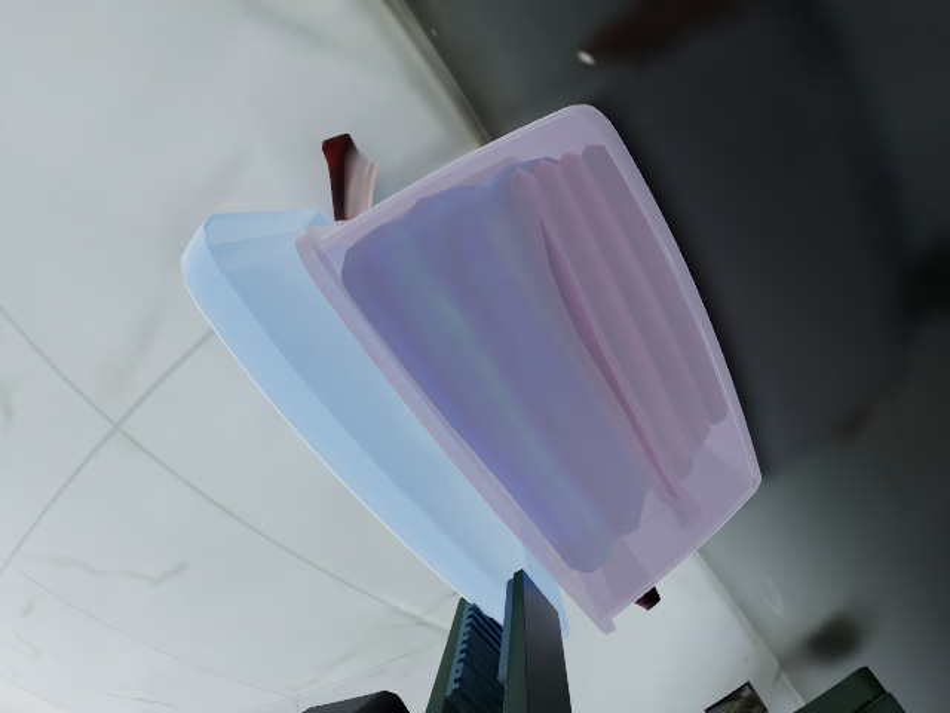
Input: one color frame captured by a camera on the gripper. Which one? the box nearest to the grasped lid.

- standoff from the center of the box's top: 9 mm
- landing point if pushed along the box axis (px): [445, 391]
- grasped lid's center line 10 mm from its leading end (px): [407, 416]
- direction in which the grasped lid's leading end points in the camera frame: [0.82, -0.56, -0.15]
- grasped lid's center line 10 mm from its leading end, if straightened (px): [406, 417]
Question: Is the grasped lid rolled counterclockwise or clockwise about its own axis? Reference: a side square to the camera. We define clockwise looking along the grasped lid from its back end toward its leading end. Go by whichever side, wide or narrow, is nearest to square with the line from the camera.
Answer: clockwise
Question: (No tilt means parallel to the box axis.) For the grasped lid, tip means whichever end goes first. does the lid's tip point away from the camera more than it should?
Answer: no
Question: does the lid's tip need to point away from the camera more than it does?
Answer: yes
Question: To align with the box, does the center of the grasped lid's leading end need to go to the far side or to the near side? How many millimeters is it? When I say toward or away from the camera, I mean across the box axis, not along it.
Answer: Can't tell exactly from this view: probably between 10 mm to the near side and 7 mm to the far side. I'd look again from closer, or from another side.
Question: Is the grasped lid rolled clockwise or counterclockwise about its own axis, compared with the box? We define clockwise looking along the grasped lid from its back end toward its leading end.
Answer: counterclockwise
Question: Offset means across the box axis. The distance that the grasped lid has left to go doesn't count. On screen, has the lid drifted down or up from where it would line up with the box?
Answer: Up
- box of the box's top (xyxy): [277, 230, 615, 646]
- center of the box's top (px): [469, 425]
